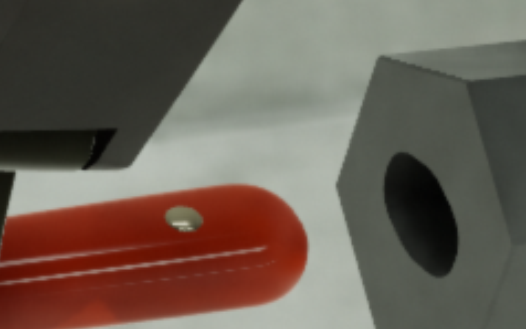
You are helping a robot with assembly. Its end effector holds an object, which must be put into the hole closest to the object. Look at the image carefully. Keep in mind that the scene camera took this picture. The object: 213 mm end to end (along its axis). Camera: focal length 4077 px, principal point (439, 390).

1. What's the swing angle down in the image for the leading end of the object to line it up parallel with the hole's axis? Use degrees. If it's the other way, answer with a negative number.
1
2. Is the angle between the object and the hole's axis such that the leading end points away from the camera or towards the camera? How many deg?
towards, 7 degrees
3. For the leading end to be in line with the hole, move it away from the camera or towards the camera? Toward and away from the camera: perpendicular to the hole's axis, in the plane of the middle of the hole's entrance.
away
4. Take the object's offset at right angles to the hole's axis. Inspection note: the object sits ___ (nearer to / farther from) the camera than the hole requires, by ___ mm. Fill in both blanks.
Nearer to, 4 mm
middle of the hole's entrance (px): (420, 214)
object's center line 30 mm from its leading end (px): (72, 269)
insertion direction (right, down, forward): [0.85, -0.13, 0.51]
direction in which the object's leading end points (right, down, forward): [0.90, -0.15, 0.40]
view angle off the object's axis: 68 degrees
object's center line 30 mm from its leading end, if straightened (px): (83, 264)
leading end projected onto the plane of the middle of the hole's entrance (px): (436, 218)
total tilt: 7 degrees
